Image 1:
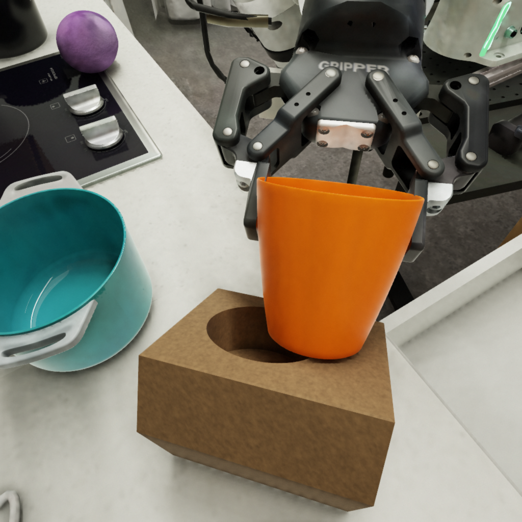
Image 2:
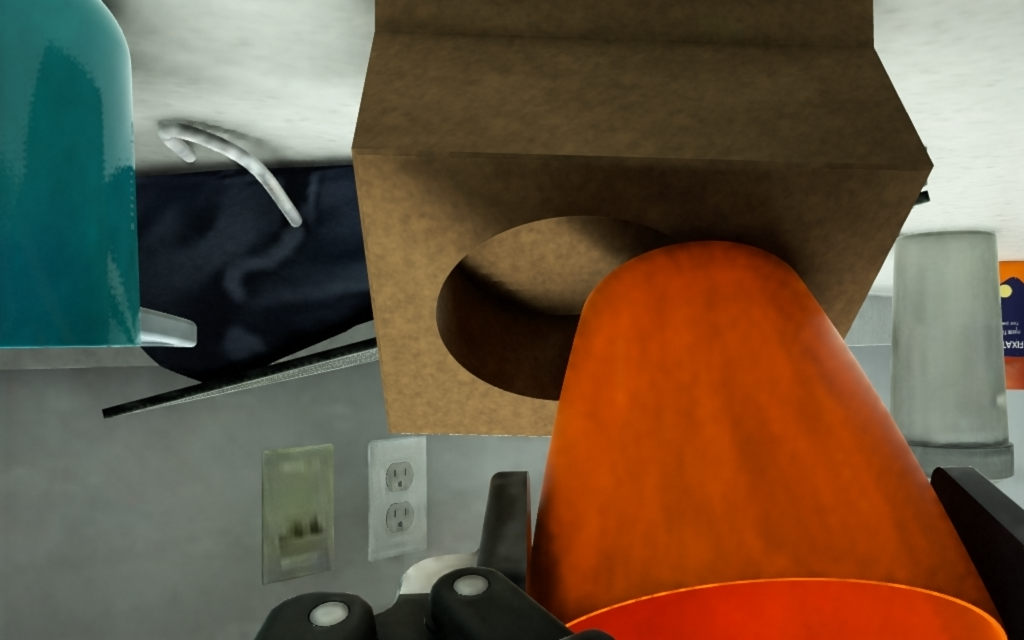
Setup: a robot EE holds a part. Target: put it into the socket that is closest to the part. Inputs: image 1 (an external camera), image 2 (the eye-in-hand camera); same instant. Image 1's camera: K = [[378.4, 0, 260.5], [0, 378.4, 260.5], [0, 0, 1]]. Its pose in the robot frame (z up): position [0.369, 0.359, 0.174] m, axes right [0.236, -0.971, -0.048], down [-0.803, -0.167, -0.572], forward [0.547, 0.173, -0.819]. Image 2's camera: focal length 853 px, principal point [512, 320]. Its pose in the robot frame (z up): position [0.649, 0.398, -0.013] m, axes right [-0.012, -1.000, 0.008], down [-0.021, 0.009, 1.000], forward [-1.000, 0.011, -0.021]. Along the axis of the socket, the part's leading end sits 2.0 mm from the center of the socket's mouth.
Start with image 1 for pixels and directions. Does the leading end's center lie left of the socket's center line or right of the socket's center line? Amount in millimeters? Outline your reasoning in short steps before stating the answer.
Leading end at [314, 335], socket at [265, 330]
Gap along the axis ≈ 2.0 mm
Pushed straight in, it lands at [313, 338]
Its miss has a component of 48.5 px right
Scale that way ≈ 1.85 px/mm
Offset = 48.5 / 1.85 = 26.2 mm
Answer: right, 26.2 mm
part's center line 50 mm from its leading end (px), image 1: [328, 245]
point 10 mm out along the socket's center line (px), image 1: [267, 314]
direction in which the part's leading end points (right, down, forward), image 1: [-0.10, 0.96, 0.28]
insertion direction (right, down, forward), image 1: [-0.11, 0.95, 0.28]
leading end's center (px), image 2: [691, 318]
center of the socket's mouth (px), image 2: [575, 319]
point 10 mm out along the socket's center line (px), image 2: [577, 353]
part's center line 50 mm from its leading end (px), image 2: [725, 518]
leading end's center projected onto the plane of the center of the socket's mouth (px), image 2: [690, 312]
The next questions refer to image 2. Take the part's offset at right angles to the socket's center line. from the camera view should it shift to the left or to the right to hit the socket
to the left
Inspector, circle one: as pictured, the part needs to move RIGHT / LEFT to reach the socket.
Left
